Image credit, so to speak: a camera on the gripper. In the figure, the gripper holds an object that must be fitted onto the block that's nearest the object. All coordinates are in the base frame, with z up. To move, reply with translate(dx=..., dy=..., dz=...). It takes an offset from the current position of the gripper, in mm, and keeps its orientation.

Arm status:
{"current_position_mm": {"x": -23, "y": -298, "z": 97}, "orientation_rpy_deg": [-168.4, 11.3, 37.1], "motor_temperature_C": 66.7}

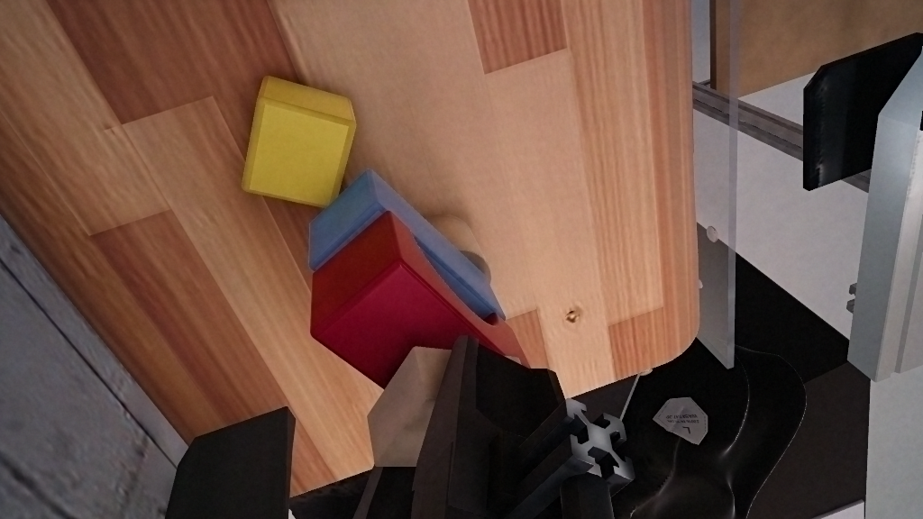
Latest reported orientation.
[-168.4, 11.3, 37.1]
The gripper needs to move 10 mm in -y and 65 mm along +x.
translate(dx=65, dy=-10, dz=0)
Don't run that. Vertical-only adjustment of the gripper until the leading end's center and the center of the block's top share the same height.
translate(dx=0, dy=0, dz=-6)
